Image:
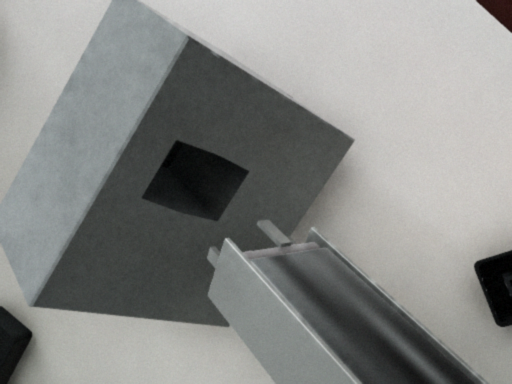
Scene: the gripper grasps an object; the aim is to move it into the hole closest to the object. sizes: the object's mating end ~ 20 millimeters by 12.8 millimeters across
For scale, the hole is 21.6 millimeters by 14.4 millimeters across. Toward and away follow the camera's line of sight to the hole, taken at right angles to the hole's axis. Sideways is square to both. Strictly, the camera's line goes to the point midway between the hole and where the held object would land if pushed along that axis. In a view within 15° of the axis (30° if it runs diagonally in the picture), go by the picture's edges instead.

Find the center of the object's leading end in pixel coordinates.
(250, 246)

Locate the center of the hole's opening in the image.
(198, 183)

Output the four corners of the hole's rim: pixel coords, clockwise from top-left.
(177, 137), (250, 169), (216, 223), (139, 200)

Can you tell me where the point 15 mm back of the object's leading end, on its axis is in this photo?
(299, 299)

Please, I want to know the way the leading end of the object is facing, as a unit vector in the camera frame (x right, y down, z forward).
[-0.55, -0.51, 0.66]

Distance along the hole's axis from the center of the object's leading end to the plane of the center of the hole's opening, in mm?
21.0 mm

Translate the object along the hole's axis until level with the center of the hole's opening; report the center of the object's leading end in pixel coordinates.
(194, 188)

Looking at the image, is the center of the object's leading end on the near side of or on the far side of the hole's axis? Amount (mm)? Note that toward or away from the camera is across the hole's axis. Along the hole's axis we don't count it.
0.1 mm to the far side

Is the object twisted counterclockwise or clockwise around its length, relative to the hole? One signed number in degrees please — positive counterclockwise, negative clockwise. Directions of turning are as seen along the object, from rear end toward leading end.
21

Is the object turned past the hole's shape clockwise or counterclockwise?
counterclockwise

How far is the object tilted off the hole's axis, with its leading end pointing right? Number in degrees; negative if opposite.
0
